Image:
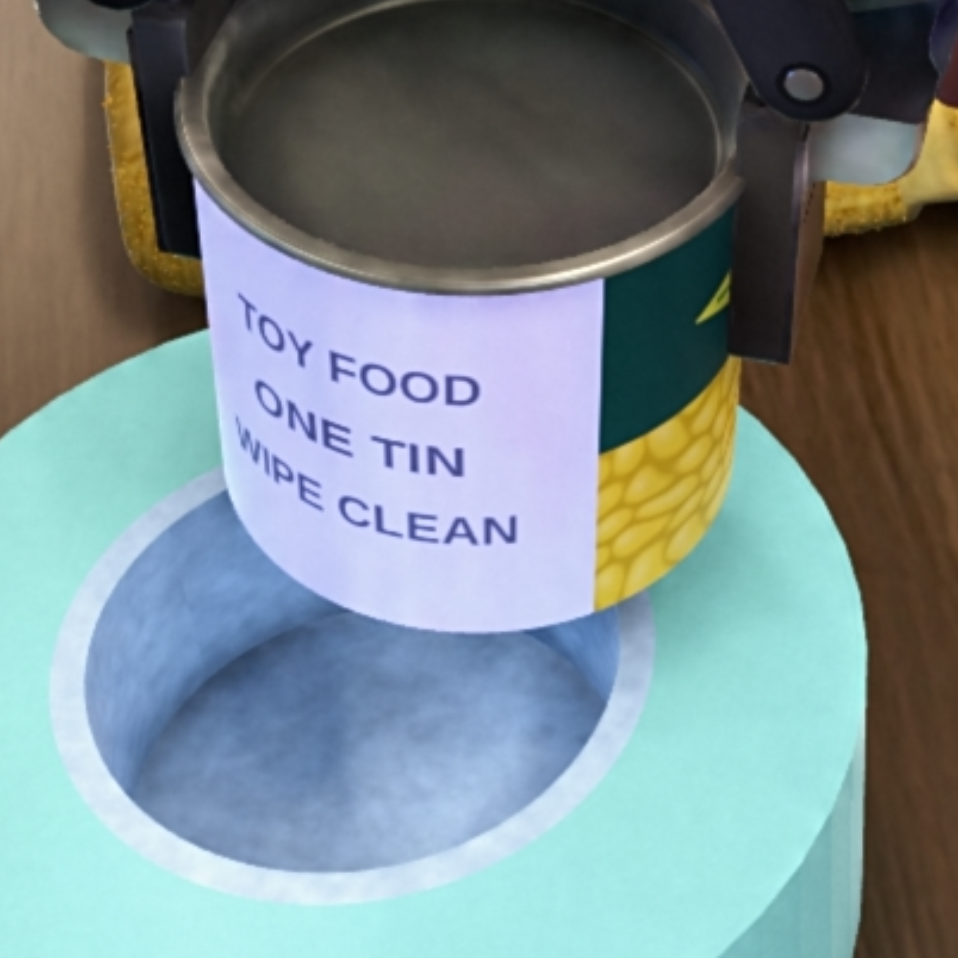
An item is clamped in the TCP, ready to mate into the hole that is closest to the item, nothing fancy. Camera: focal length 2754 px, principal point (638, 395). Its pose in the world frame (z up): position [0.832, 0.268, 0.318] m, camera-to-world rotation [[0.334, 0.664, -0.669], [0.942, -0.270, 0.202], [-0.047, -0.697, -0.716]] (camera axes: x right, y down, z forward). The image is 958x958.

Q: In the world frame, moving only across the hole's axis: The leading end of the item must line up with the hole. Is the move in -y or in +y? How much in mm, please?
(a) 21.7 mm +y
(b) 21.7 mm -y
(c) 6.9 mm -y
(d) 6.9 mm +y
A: b
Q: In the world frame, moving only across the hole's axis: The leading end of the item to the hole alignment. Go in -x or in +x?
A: +x
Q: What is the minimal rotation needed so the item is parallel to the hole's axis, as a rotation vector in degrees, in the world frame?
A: [5, 0, 0]
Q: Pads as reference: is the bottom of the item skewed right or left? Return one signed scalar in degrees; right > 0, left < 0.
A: -0.8
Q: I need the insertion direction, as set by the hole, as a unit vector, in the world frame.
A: [0.00, 0.00, -1.00]
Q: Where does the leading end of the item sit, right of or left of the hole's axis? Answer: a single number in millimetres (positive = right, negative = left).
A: 19.8
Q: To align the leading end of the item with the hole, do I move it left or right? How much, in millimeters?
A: 19.8 mm left
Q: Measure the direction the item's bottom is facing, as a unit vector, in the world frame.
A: [0.00, -0.08, -1.00]
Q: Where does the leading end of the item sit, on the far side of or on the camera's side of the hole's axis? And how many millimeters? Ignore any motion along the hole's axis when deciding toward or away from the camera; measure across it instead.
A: 13.2 mm to the far side
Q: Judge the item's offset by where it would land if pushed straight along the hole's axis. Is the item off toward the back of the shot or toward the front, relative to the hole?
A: Toward the back
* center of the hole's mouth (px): (352, 648)
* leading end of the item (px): (479, 443)
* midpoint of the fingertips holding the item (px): (492, 288)
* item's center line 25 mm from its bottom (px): (477, 295)
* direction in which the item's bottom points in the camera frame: [-0.03, 0.72, 0.70]
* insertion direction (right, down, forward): [0.05, 0.70, 0.72]
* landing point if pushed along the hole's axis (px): (492, 546)
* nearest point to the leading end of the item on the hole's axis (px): (333, 546)
